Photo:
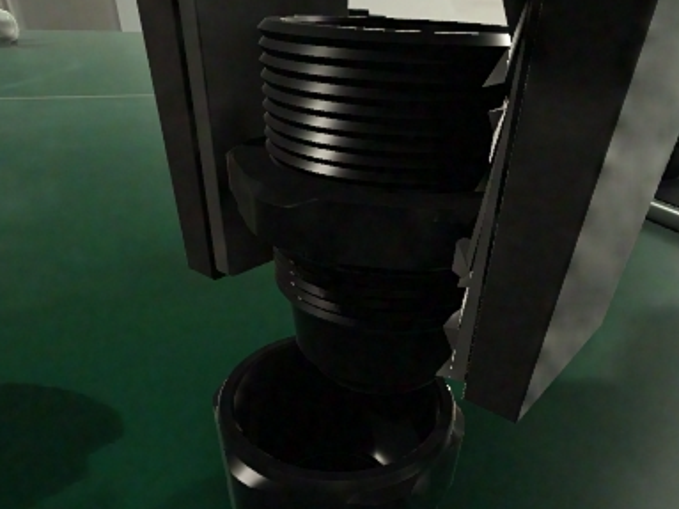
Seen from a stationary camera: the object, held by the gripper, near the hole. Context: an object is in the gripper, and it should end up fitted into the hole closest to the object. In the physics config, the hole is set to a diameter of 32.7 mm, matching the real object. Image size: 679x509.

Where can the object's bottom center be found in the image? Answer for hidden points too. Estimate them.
(379, 356)

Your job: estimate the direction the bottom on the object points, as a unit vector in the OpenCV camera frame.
[-0.04, 0.80, 0.60]

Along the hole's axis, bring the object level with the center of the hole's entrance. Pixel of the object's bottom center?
(378, 374)

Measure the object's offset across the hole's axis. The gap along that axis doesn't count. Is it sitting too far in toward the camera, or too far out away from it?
Too far out away from it

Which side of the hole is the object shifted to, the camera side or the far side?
The far side, 5.4 mm.

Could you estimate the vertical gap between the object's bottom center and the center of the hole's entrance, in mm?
3.7 mm

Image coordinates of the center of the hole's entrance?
(337, 392)

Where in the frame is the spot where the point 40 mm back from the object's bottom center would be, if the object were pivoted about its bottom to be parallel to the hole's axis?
(401, 81)

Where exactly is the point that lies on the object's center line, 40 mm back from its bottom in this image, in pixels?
(399, 80)
